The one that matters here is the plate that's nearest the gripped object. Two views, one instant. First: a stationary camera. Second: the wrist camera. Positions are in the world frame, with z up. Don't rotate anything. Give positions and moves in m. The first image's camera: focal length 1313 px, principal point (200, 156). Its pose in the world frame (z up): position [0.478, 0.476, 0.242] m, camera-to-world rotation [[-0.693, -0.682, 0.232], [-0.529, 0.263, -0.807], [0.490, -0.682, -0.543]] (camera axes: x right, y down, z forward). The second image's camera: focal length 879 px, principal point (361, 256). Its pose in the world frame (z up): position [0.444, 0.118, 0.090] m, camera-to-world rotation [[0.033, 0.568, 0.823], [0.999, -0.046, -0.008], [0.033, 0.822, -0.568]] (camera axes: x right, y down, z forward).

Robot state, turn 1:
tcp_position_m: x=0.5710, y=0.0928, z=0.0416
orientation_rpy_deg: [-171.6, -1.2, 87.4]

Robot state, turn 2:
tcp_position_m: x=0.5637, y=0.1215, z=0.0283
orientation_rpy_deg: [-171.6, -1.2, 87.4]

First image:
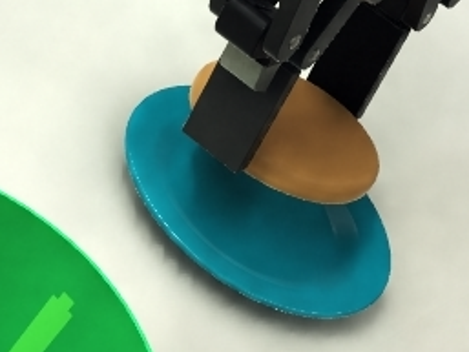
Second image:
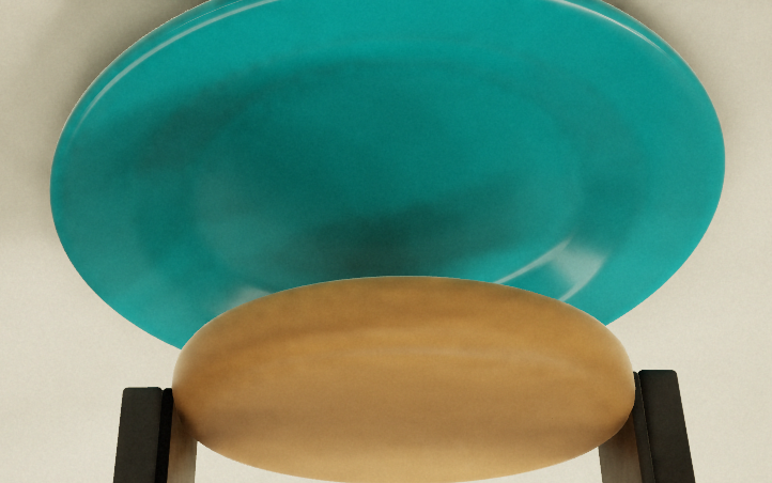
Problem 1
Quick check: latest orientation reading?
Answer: [-171.6, -1.2, 87.4]
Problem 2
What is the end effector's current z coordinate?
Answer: 0.0283
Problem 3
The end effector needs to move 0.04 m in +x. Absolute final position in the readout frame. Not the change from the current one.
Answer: x=0.6037, y=0.1215, z=0.0283
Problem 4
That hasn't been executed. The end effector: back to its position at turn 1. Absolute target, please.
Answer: x=0.5710, y=0.0928, z=0.0416
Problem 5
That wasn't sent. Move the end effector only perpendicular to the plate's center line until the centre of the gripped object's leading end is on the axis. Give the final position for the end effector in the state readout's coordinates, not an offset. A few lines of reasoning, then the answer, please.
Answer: Now at x=0.5637, y=0.1215, z=0.0283
Move by x=-0.0065, y=-0.0005, z=0.0000
x: 0.5637 - 0.0065 = 0.5572
y: 0.1215 - 0.0005 = 0.1210
z: 0.0283 + 0.0000 = 0.0283
So: x=0.5572, y=0.1210, z=0.0283
